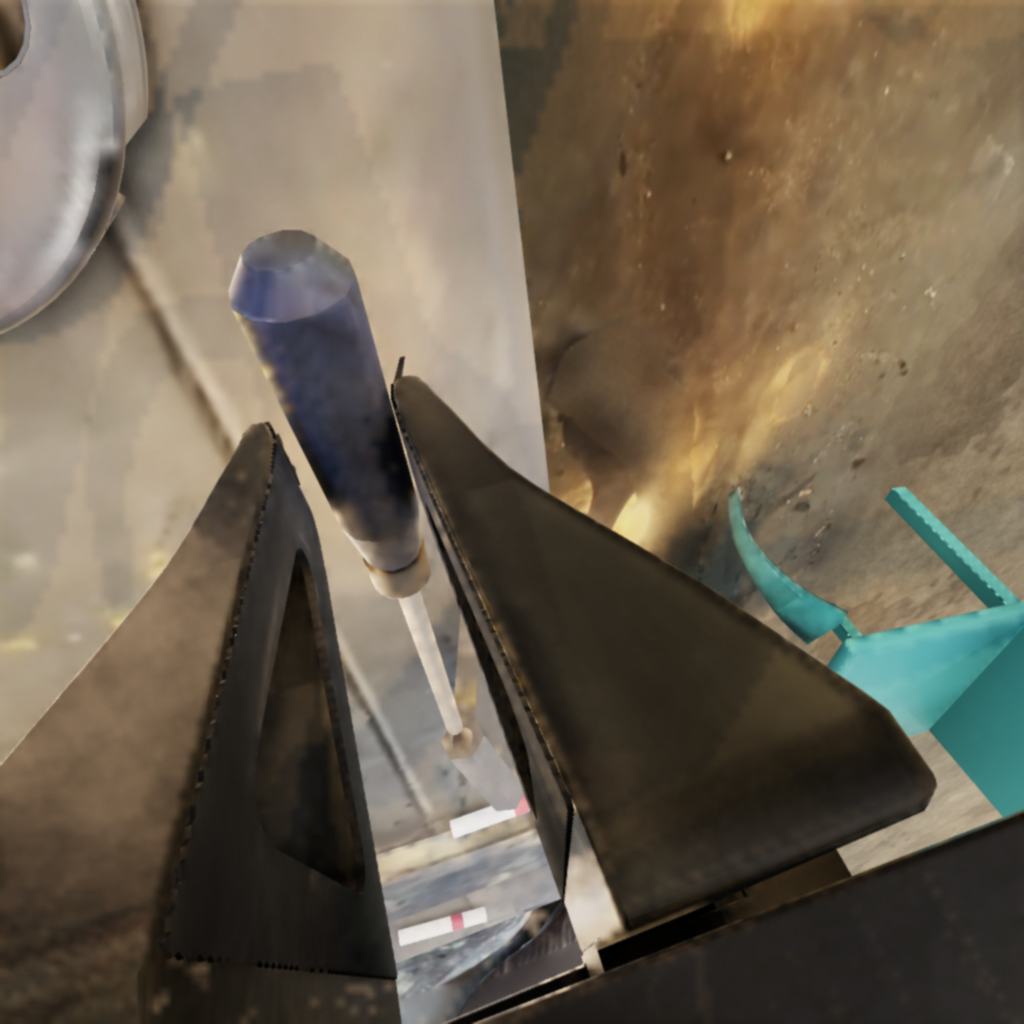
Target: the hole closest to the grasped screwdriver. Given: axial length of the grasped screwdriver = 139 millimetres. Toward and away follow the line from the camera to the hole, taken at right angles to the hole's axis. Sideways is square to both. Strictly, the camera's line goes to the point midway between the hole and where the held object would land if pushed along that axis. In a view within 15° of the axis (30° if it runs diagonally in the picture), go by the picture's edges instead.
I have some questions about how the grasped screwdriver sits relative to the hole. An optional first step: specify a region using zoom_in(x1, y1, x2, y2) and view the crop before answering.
zoom_in(380, 650, 520, 790)
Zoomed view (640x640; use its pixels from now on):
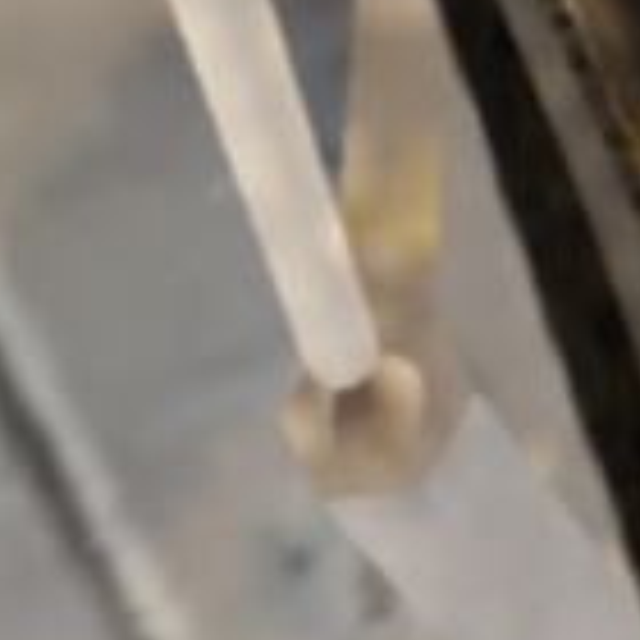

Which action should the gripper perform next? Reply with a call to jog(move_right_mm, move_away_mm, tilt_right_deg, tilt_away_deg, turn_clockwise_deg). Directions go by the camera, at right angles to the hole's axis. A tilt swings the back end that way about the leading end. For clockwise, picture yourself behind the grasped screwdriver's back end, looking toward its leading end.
jog(-0.3, 2.7, -7, 12, 0)
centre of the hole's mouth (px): (377, 405)
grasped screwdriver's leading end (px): (342, 354)
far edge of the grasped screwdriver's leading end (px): (321, 327)
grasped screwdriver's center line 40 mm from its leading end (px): (236, 64)
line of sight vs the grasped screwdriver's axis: 22 deg
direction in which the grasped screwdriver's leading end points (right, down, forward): [0.06, 0.62, 0.78]
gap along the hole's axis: 11 mm
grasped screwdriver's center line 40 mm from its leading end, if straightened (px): (67, 18)
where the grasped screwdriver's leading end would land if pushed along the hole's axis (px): (404, 430)
